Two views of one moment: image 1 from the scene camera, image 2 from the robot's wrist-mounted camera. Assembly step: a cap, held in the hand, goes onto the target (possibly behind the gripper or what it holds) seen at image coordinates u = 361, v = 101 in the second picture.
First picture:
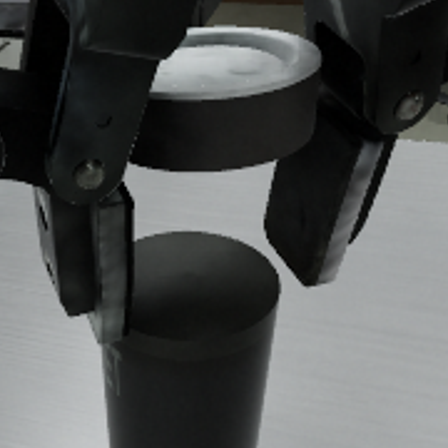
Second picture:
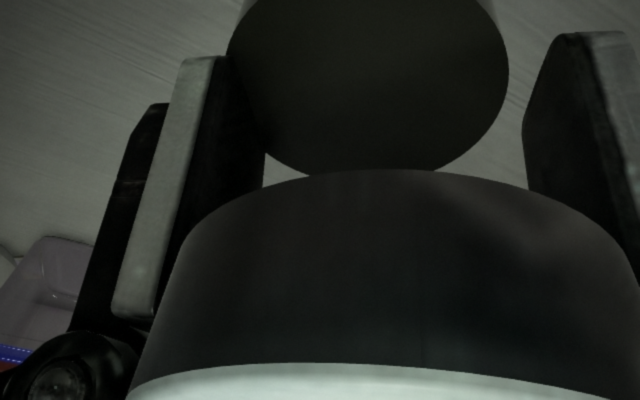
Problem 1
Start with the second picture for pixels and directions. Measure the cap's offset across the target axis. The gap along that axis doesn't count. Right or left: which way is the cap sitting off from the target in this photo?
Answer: right
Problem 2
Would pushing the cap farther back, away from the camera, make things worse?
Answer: No
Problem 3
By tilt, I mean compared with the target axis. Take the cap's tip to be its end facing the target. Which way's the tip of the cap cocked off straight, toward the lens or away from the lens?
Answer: Away
